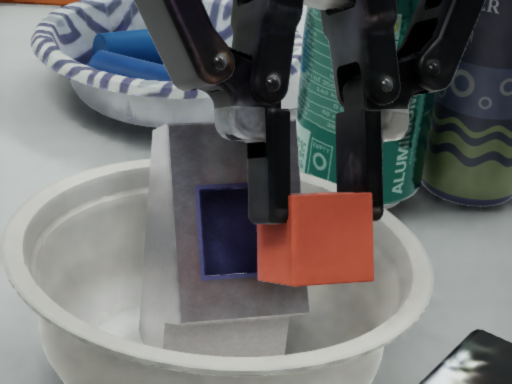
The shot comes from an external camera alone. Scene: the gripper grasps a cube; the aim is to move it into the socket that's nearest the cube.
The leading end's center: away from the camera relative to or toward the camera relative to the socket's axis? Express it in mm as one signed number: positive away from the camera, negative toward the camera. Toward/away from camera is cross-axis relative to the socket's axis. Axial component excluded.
13
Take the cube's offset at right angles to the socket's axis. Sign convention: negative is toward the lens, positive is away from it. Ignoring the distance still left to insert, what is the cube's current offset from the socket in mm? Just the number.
13
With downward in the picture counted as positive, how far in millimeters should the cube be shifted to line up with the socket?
-4 mm
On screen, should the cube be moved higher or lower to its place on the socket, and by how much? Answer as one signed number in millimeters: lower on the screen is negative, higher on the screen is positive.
+4 mm
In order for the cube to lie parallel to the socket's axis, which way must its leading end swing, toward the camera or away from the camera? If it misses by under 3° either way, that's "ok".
Away
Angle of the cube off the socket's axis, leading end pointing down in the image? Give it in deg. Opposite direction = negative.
-6
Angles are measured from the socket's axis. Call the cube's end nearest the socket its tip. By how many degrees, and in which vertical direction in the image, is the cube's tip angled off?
6° up
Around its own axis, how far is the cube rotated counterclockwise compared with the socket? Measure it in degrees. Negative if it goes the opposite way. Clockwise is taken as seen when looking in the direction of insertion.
-1
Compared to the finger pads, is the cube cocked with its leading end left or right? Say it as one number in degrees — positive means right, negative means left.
0
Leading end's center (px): (296, 235)
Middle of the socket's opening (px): (243, 230)
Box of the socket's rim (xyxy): [199, 184, 286, 276]
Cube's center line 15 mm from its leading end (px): (314, 238)
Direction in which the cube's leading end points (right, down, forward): [-0.38, -0.03, 0.92]
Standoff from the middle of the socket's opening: 20 mm
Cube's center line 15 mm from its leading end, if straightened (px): (311, 234)
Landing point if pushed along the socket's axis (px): (277, 237)
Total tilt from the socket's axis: 7°
